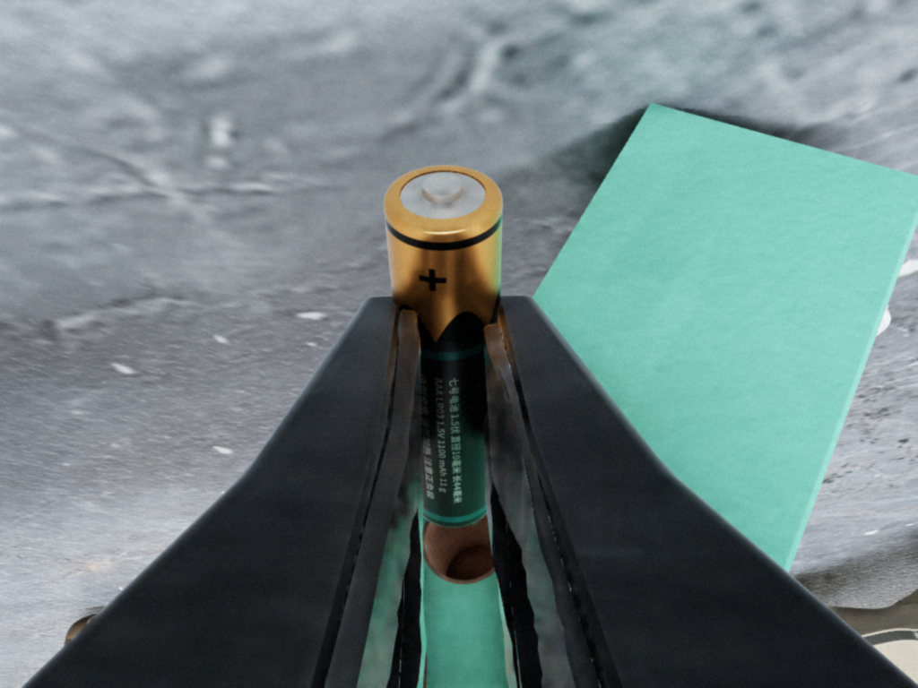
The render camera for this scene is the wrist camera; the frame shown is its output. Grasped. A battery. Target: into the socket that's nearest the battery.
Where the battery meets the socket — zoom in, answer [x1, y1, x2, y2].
[270, 240, 690, 660]
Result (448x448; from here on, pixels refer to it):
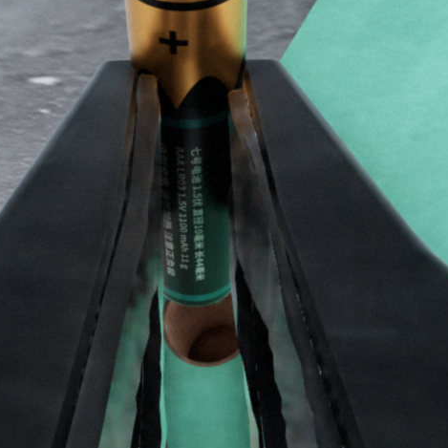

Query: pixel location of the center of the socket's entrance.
(207, 319)

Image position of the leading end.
(196, 272)

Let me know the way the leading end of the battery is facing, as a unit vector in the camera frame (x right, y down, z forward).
[0.02, 0.72, 0.69]

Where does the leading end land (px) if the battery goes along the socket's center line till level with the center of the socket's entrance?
(207, 303)

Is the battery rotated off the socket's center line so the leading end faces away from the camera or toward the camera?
toward

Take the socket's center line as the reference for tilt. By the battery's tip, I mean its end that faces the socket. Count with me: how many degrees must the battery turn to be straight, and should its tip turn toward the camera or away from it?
12 degrees, away from the camera.

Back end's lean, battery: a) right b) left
a

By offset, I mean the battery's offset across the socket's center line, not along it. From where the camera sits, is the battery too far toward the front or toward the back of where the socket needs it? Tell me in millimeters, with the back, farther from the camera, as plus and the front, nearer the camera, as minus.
+1.8 mm

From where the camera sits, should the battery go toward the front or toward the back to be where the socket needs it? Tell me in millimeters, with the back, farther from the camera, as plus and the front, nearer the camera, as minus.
-1.8 mm
